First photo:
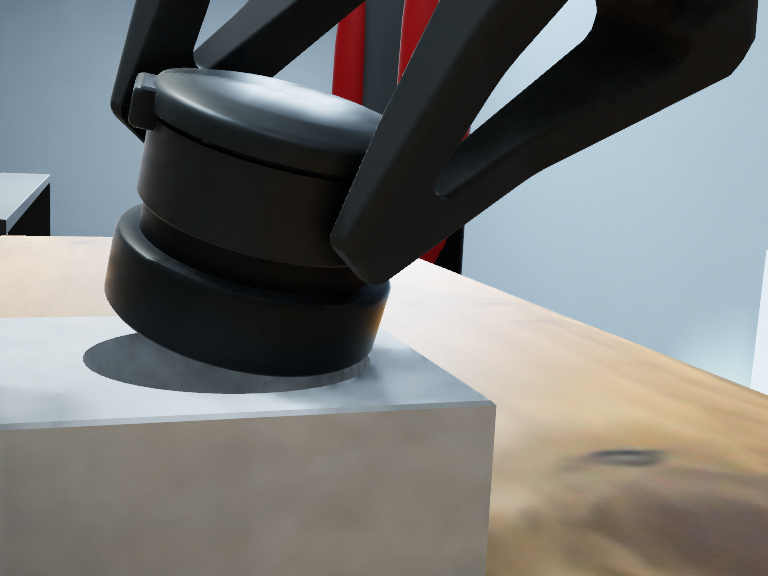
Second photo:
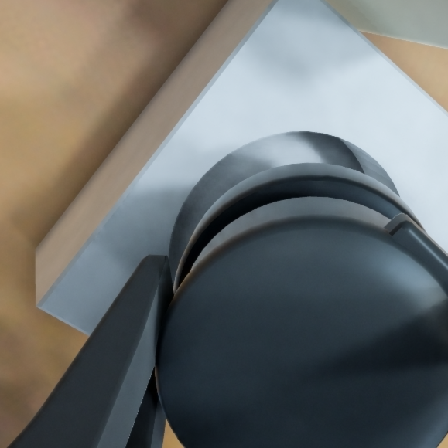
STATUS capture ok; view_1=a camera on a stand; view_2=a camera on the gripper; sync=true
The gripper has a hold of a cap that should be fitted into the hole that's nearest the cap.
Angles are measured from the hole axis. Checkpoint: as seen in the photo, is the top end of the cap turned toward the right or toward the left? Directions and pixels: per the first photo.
right
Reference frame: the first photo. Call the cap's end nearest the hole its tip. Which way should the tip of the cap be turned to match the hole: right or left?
Right
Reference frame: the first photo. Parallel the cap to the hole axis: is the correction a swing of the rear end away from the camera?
Yes
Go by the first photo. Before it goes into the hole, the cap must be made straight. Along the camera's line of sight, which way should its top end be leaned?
Away from the camera
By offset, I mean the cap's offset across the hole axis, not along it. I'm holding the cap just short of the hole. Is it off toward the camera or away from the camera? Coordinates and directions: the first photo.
It's off away from the camera.
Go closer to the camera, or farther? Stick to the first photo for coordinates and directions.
Closer.
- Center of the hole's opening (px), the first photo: (229, 355)
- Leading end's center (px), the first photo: (242, 312)
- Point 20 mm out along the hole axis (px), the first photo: (232, 231)
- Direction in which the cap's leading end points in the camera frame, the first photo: [-0.26, 0.91, 0.34]
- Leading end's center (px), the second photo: (308, 281)
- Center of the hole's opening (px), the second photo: (293, 250)
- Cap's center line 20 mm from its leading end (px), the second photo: (317, 330)
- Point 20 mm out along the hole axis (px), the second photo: (334, 294)
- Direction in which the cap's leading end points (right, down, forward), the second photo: [-0.05, -0.19, 0.98]
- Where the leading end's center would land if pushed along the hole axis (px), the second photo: (296, 267)
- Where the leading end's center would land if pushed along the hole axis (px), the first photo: (241, 350)
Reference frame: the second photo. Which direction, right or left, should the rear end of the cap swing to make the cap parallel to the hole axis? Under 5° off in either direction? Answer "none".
Right
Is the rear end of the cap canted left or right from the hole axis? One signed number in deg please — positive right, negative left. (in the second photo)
-16
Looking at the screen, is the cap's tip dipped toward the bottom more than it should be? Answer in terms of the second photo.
Yes
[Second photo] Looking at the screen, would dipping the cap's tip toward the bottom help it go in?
No
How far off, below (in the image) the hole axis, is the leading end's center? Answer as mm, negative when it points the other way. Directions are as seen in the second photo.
+3.5
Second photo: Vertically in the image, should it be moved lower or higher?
Higher
